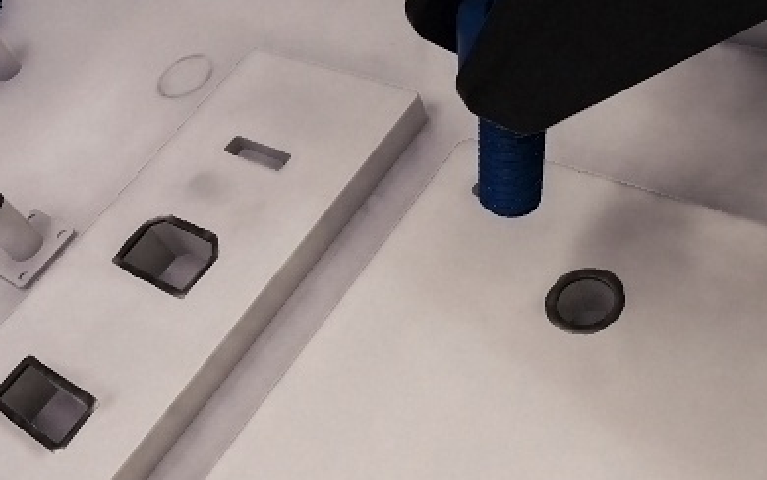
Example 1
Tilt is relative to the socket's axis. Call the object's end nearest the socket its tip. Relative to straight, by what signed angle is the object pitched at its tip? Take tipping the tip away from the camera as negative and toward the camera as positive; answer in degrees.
+4°
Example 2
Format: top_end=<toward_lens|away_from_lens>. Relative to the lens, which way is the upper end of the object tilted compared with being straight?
top_end=away_from_lens
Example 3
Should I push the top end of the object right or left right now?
Left
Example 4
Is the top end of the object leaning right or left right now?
Right
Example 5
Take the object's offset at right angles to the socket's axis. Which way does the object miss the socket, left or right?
left
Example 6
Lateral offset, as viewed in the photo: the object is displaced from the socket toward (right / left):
Left
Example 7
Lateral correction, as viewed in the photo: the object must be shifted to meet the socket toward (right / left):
Right
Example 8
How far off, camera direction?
1.8 mm too close to the camera.
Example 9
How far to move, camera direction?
1.8 mm away from the camera.
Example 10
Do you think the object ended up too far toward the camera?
Yes
